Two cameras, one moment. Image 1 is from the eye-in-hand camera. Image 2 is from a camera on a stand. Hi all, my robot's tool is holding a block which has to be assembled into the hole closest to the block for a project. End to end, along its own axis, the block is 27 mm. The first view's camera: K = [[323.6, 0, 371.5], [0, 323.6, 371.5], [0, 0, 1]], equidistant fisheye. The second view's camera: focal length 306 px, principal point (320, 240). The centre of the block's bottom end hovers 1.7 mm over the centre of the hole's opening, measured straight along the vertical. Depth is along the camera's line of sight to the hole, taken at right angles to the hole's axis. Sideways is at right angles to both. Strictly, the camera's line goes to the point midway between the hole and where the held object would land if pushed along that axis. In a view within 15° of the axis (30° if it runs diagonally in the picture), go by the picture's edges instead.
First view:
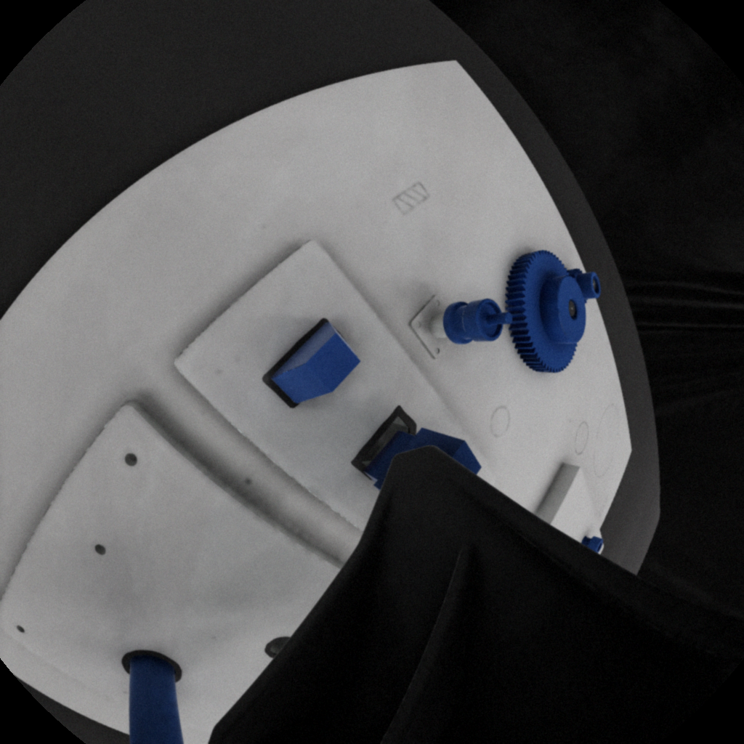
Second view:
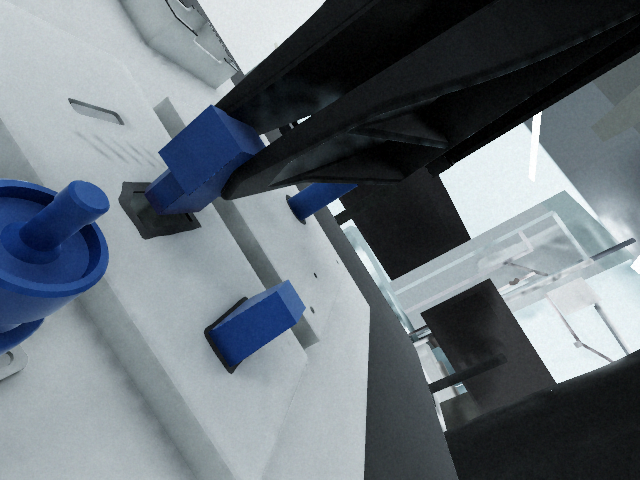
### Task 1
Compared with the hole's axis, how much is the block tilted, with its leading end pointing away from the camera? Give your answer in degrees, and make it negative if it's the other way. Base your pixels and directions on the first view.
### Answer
-3
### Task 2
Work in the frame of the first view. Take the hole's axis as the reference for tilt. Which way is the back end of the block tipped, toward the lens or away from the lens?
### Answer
Away from the lens
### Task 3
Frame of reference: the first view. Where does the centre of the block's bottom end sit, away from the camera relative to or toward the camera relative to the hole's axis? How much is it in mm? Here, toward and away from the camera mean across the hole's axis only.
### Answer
0.0 mm
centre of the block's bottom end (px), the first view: (388, 457)
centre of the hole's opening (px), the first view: (389, 447)
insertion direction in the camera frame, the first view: [-0.49, -0.04, 0.87]
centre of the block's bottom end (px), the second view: (172, 201)
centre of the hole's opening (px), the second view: (161, 208)
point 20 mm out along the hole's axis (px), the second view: (221, 163)
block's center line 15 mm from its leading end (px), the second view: (213, 166)
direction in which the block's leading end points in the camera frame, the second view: [-0.80, 0.54, 0.24]
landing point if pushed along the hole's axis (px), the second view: (167, 204)
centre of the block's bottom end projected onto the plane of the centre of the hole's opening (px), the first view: (385, 456)
